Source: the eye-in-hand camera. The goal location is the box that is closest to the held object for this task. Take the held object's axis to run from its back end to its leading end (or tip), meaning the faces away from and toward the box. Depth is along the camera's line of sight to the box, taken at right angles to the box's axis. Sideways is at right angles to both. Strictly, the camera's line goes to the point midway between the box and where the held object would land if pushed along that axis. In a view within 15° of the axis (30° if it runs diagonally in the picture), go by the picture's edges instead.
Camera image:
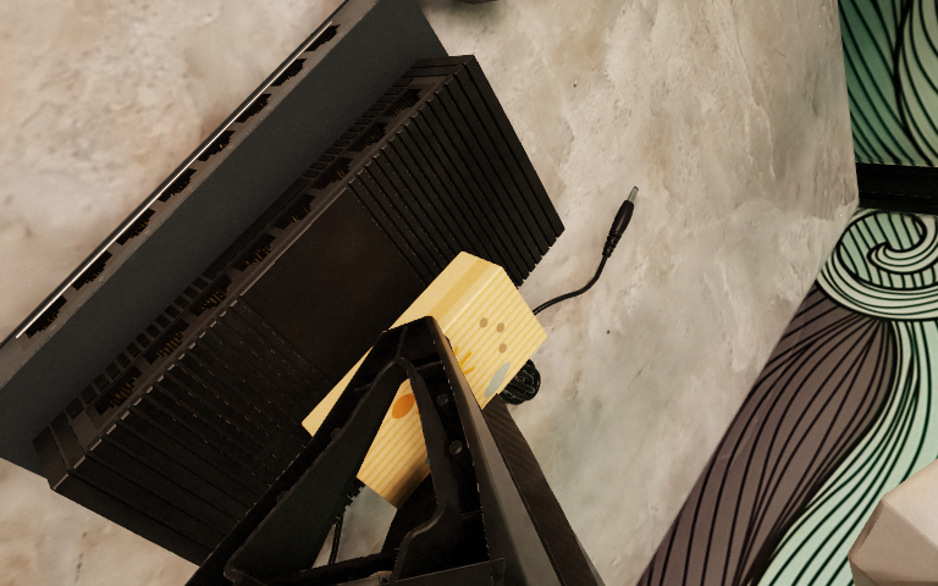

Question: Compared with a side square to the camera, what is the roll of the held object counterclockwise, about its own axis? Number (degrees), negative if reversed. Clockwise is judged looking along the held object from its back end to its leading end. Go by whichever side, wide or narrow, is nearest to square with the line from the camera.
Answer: -9
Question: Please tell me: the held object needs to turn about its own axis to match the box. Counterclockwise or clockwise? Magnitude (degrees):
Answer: Clockwise, 1°
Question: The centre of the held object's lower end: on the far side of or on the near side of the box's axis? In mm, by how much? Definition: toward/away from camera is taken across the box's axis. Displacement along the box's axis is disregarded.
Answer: Far side, 8.4 mm
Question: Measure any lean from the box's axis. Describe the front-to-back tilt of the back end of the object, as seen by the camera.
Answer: Leaning toward the camera
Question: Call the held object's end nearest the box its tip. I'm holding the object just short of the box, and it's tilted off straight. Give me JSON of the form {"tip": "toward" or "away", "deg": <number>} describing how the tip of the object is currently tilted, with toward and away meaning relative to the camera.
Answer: {"tip": "away", "deg": 2}
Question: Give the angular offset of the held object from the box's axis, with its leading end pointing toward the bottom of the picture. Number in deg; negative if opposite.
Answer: -5
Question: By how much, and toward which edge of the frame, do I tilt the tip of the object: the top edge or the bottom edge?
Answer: 5° toward the bottom edge
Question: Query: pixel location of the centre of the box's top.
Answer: (375, 326)
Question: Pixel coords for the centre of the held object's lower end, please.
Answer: (414, 364)
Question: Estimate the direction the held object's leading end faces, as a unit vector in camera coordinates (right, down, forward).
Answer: [-0.59, -0.28, 0.75]
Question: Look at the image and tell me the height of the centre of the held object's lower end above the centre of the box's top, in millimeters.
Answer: 11.1 mm
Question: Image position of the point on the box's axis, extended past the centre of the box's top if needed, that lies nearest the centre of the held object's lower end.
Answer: (399, 337)
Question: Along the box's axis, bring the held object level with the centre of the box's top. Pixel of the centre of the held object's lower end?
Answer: (390, 352)
